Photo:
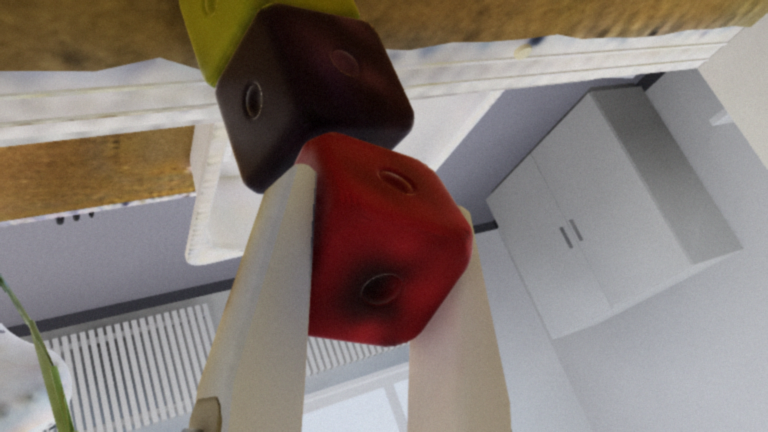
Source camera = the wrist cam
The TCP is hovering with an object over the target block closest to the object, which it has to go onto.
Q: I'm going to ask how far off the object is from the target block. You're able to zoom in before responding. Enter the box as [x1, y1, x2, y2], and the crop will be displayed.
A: [100, 20, 420, 340]
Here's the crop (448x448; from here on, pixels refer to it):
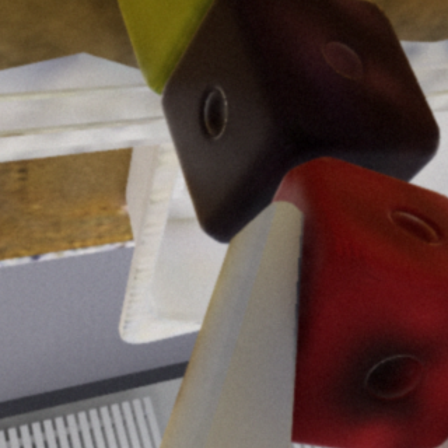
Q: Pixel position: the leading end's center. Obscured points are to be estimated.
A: [343, 248]
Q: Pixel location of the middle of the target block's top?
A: [327, 199]
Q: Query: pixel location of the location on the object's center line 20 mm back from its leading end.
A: [372, 322]
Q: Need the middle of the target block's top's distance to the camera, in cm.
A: 15.4 cm
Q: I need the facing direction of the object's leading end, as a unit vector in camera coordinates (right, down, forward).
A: [-0.28, -0.59, 0.75]
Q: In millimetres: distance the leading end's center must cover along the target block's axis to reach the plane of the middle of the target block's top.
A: 11.9 mm
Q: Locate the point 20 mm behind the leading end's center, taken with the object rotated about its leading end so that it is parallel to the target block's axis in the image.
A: [383, 353]
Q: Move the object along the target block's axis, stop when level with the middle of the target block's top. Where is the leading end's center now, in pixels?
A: [321, 191]
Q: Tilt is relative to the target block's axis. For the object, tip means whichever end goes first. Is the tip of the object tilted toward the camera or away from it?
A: away
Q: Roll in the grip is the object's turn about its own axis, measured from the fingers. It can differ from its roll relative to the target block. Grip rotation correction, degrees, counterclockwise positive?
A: +1.6°
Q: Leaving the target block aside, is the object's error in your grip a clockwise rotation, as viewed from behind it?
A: Yes
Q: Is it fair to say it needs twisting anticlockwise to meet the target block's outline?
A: Yes
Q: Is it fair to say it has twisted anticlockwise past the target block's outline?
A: No
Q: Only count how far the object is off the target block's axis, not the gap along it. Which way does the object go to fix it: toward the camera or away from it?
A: Away from the camera, 4.0 mm.
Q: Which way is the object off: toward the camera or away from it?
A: Toward the camera, 4.0 mm.
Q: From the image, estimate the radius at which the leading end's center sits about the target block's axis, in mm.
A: 4.1
